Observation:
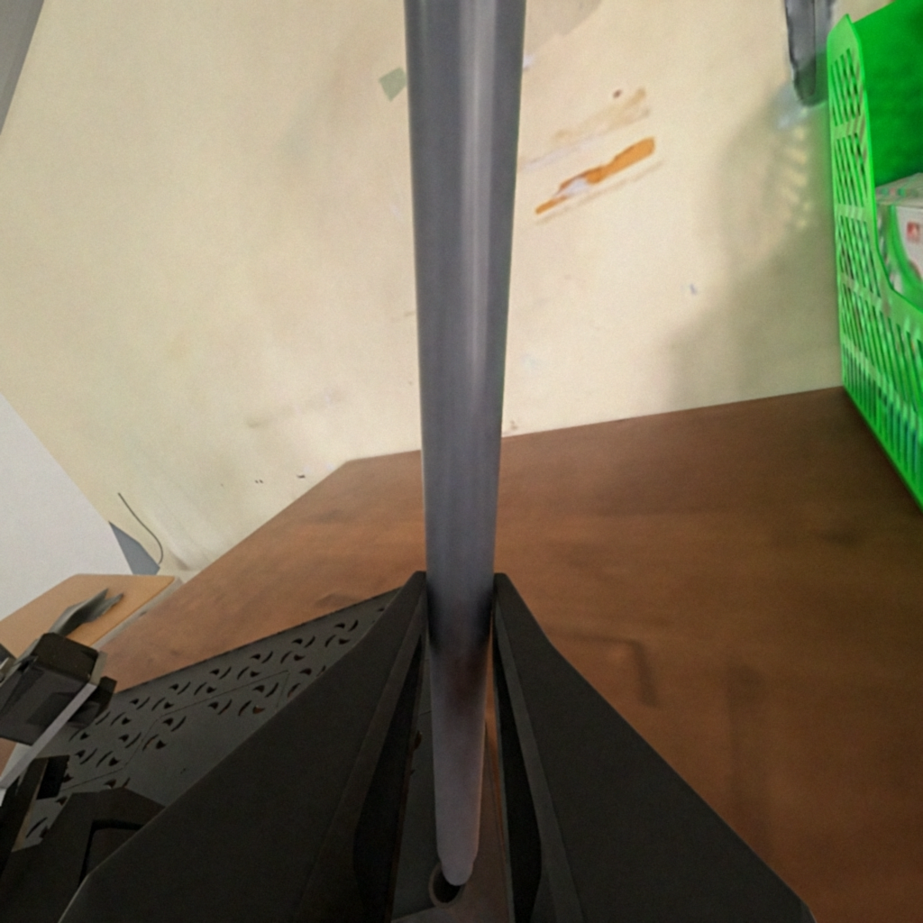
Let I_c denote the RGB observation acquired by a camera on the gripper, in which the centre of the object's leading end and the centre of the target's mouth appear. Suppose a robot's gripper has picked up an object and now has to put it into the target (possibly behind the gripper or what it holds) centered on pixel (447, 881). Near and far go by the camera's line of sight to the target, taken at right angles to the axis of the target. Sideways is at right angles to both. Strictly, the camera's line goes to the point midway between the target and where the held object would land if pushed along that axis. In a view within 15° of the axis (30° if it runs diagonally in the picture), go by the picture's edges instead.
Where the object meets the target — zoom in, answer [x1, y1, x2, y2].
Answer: [400, 783, 540, 923]
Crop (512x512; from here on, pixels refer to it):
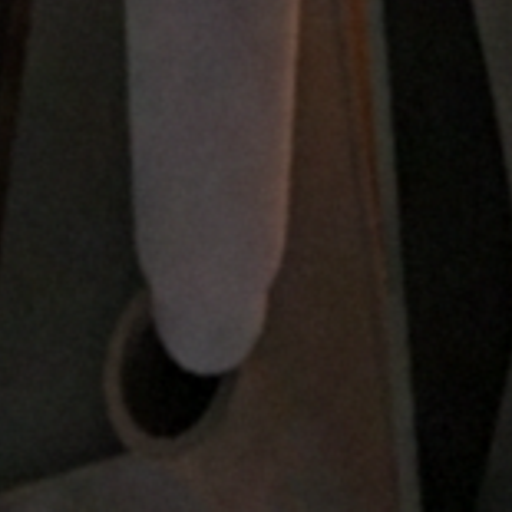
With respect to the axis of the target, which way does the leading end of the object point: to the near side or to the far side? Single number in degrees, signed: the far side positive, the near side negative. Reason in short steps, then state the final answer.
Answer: Leading end at (209, 298)
50 mm back along its center line: (211, 70)
If it were straight, that would be at (26, 37)
The difference has a component of 141.3 px to the near side
At about 9.03 px/mm, that's 141.3 / 9.03 = 15.6 mm
Its tail end leans asin(15.6 / 50) = 18° that way, so its leading end points to the far side
Answer: 18
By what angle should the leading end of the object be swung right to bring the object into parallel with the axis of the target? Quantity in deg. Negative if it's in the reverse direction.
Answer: 13
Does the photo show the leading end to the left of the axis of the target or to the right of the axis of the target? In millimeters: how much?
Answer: 6.3 mm right
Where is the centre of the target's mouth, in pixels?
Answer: (172, 359)
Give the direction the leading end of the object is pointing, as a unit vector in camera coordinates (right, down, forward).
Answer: [-0.01, 0.89, 0.47]
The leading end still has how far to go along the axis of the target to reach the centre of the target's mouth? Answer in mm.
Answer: 5.3 mm
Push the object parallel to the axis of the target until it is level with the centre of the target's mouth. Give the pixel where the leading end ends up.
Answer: (226, 323)
